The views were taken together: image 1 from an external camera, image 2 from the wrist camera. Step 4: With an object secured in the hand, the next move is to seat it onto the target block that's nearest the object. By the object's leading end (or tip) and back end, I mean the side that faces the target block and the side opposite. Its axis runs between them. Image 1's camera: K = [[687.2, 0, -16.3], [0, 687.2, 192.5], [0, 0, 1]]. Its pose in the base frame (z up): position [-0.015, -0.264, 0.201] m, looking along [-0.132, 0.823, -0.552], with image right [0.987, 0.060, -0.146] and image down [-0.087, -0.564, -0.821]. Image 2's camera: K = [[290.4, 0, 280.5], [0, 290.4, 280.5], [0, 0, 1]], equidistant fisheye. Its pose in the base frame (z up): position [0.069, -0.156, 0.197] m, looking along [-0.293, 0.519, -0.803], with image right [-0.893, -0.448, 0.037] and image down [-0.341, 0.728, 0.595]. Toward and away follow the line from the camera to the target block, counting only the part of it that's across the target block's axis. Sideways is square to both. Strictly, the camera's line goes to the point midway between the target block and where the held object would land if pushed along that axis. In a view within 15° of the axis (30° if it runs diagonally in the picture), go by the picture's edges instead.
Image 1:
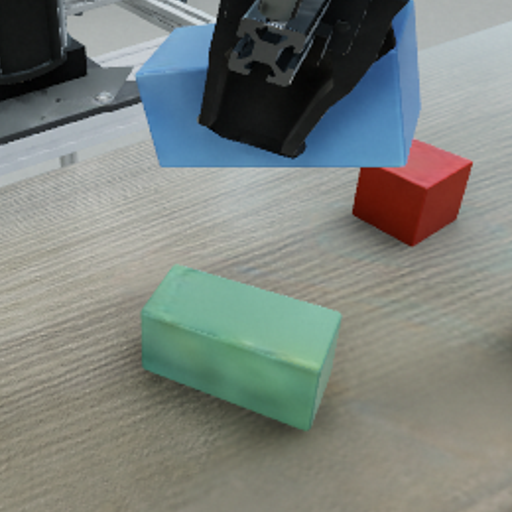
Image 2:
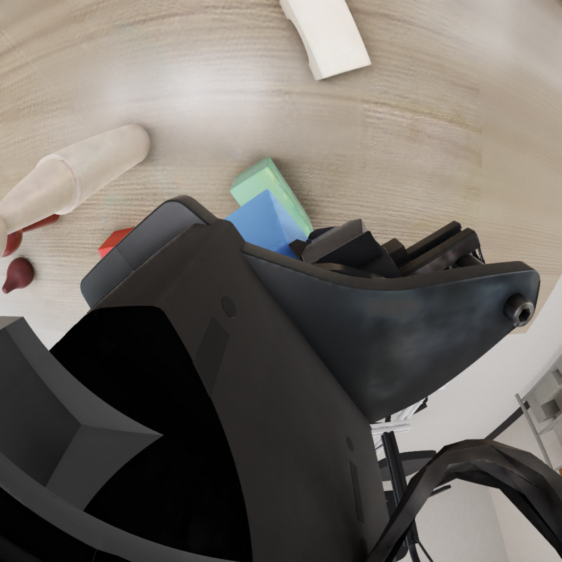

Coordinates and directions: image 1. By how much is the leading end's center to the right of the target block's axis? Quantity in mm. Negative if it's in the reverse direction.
7.9
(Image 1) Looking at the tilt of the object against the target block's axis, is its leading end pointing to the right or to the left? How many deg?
13 deg right
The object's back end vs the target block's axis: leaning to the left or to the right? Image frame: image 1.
left
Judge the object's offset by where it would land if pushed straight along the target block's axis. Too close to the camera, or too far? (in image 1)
Too close.
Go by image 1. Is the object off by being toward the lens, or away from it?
Toward the lens, 10.7 mm.
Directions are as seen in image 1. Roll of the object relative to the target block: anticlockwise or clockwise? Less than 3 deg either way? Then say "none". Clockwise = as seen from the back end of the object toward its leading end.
none
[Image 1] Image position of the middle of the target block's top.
(238, 311)
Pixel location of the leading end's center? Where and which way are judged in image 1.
(284, 140)
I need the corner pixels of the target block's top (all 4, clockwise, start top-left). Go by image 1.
(173, 260), (344, 311), (320, 373), (138, 311)
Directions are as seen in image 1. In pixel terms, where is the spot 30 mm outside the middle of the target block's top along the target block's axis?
(244, 240)
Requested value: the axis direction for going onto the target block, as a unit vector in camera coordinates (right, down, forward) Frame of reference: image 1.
[0.15, 0.82, 0.55]
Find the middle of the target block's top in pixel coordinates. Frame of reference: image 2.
(274, 215)
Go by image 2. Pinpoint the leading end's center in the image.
(281, 259)
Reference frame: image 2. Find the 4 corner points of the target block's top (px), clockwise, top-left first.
(228, 190), (269, 164), (316, 238), (278, 258)
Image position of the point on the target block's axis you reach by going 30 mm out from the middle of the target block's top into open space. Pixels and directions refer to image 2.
(275, 237)
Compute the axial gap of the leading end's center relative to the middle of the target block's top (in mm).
72.9
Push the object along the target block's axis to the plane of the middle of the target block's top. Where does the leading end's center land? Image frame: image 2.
(276, 195)
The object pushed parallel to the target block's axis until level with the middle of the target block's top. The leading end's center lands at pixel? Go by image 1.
(262, 338)
